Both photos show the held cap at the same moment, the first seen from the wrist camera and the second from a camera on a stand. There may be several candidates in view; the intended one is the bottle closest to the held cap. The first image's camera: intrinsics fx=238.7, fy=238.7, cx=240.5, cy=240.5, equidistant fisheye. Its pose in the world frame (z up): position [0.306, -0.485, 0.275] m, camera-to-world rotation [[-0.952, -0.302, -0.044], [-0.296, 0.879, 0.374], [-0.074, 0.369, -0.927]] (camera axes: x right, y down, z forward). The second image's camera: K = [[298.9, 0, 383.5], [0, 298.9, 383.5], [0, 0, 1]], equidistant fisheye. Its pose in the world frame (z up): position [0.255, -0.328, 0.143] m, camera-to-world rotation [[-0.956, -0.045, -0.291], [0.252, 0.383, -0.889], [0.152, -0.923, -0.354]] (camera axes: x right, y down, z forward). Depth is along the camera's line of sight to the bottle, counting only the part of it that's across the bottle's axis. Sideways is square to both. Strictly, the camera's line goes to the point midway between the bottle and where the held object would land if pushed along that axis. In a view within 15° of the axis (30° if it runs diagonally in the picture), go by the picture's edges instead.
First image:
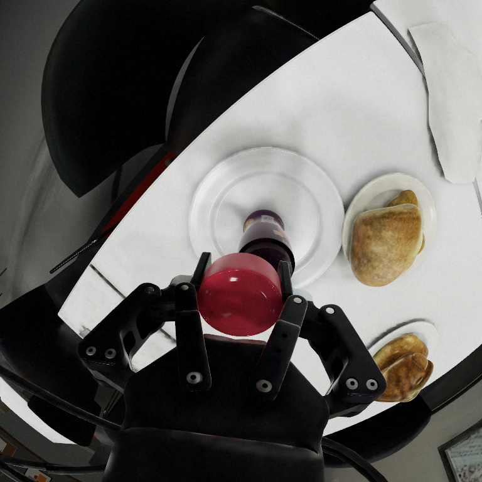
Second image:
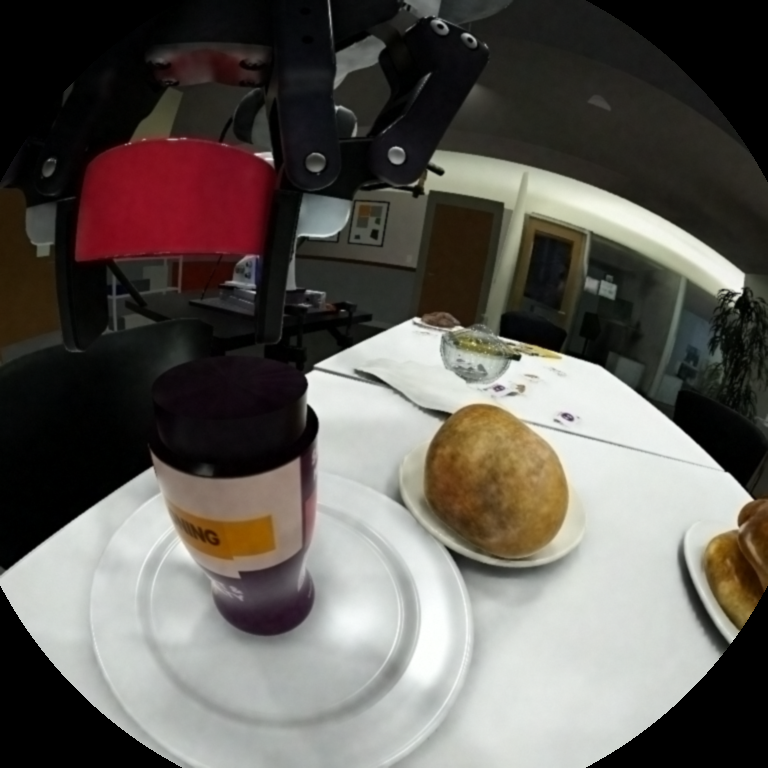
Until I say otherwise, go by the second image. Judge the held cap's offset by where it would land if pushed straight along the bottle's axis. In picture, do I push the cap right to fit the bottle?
Yes

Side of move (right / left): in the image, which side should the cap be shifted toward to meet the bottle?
Right

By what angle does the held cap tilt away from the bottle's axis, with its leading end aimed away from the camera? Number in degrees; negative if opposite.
0

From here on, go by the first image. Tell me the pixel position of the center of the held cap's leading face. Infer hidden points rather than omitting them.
[241, 287]

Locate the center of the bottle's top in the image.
[265, 272]

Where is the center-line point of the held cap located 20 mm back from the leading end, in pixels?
[239, 305]

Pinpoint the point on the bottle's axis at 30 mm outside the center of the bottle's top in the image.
[266, 294]

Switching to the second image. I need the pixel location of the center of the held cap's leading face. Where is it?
[170, 254]

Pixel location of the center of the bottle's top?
[229, 379]

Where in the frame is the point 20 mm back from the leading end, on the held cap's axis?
[180, 176]

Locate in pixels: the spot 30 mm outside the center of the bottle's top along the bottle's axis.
[232, 260]

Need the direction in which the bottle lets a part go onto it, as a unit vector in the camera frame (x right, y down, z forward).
[-0.15, 0.92, 0.35]

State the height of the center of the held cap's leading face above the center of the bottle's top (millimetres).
31.6 mm

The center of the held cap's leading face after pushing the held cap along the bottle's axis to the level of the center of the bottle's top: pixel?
[171, 375]

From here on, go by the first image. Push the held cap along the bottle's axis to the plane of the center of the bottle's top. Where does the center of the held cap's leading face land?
[244, 264]

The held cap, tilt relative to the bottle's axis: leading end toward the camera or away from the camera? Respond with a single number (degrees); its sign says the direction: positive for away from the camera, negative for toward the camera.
0
